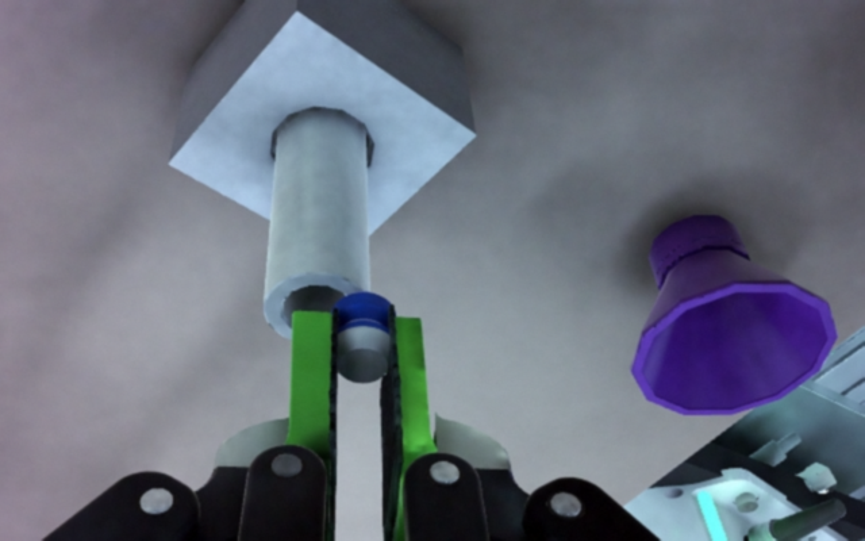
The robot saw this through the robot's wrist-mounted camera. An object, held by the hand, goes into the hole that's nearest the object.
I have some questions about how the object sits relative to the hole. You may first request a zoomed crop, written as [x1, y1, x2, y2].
[220, 150, 530, 460]
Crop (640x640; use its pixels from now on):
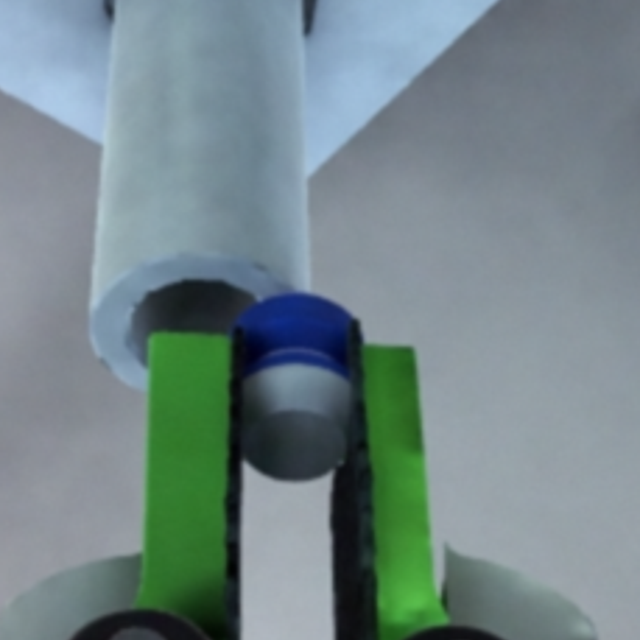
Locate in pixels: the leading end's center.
[296, 327]
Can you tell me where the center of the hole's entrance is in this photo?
[200, 332]
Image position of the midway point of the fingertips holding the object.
[290, 443]
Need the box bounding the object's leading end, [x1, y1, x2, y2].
[236, 282, 356, 370]
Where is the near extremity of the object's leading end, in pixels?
[297, 282]
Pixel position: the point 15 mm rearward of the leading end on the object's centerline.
[294, 438]
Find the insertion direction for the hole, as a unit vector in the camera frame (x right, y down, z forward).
[-0.06, -0.70, 0.71]
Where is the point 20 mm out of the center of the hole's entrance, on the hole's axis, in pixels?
[196, 489]
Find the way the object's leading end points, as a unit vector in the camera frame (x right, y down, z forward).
[-0.05, -0.64, 0.76]
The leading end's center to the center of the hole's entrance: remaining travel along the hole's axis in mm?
4 mm
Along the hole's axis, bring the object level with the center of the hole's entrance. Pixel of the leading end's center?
[295, 294]
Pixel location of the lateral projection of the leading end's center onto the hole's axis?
[199, 365]
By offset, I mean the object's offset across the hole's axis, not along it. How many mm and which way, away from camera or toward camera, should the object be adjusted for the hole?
5 mm away from the camera.
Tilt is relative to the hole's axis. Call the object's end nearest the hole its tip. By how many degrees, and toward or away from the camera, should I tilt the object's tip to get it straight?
4 degrees, toward the camera.
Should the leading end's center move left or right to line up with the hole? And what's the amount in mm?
left, 9 mm
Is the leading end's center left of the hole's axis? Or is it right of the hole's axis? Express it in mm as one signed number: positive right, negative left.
9
